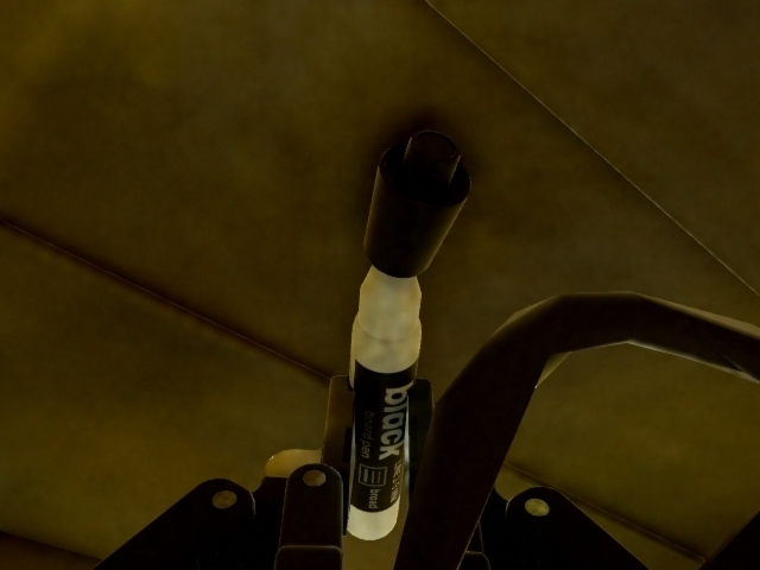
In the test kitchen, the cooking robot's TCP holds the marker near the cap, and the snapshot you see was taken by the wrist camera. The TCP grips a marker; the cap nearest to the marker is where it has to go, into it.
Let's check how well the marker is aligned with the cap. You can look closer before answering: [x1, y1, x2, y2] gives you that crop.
[250, 200, 450, 400]
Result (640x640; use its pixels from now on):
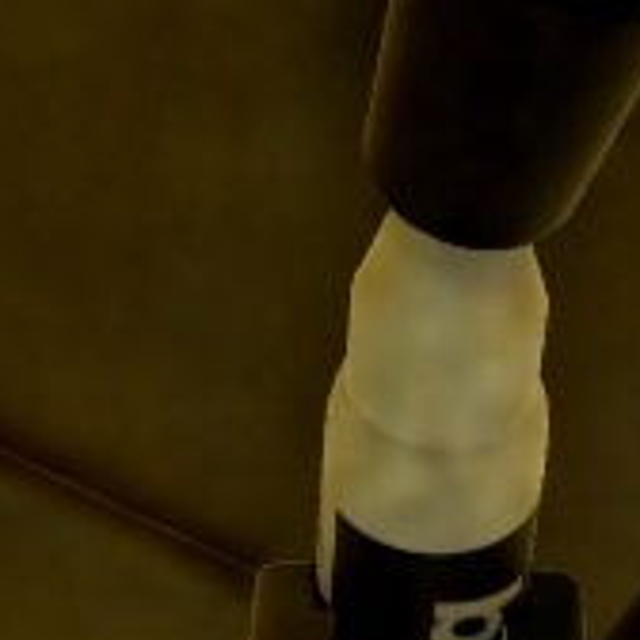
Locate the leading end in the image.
[459, 194]
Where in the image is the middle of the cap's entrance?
[470, 167]
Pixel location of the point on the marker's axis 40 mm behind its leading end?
[423, 565]
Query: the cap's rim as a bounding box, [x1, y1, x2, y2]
[367, 92, 571, 247]
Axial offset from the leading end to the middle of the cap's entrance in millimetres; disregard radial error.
2.3 mm
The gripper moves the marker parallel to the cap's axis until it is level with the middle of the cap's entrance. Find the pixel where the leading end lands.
[467, 171]
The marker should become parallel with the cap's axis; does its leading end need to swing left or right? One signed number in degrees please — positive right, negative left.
11
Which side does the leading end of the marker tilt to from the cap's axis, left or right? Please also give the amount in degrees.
left, 11°
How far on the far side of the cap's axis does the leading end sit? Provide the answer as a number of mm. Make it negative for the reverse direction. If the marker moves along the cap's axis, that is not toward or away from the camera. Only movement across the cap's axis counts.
-0.5
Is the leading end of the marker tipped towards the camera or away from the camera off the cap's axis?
away
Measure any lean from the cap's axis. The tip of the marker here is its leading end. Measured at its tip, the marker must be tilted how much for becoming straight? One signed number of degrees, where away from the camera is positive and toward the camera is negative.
-4°
